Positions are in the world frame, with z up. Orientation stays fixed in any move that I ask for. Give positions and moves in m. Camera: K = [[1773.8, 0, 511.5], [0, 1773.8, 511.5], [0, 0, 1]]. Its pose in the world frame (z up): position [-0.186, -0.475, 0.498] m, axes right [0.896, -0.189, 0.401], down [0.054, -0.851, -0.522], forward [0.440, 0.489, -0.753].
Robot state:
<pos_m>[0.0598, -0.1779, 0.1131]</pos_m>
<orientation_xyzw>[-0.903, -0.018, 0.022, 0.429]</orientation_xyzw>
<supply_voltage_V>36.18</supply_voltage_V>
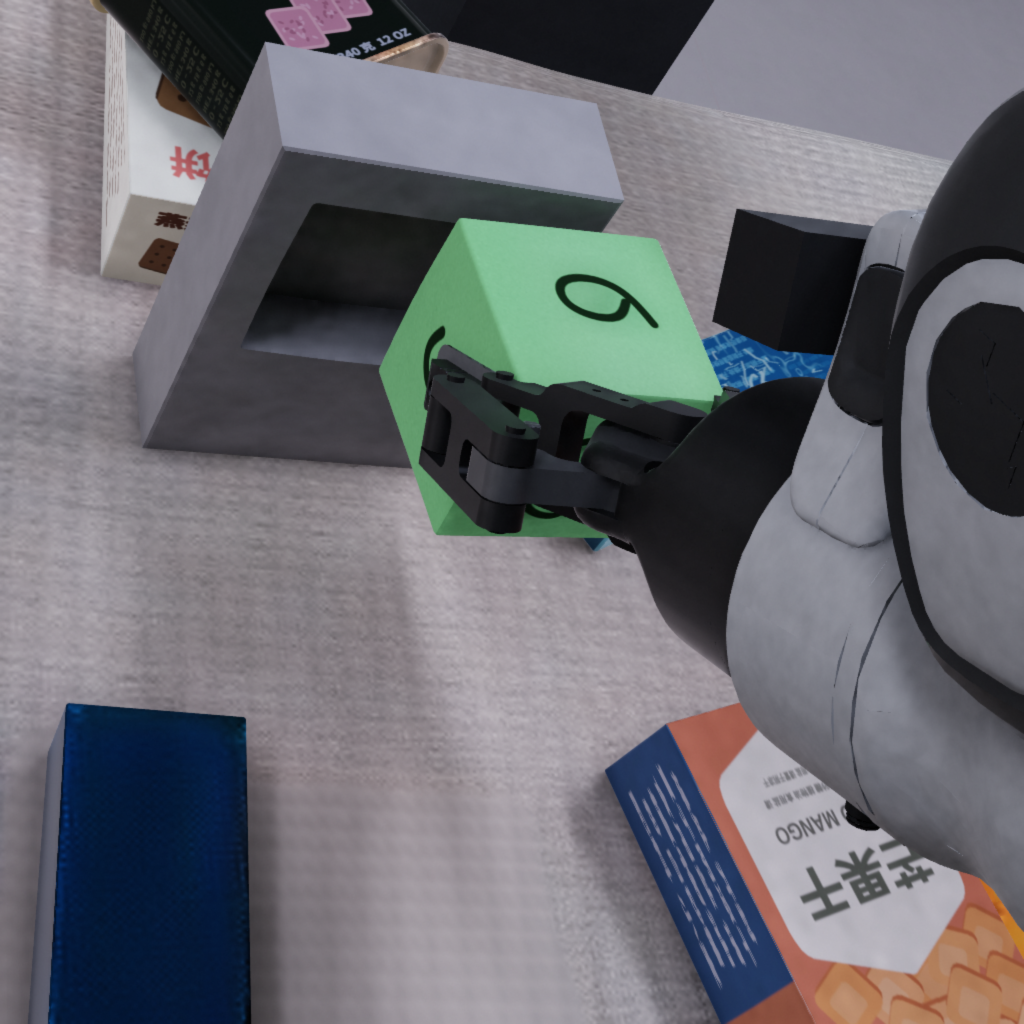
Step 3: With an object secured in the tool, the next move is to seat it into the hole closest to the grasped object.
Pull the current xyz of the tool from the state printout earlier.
[0.0598, -0.1779, 0.1131]
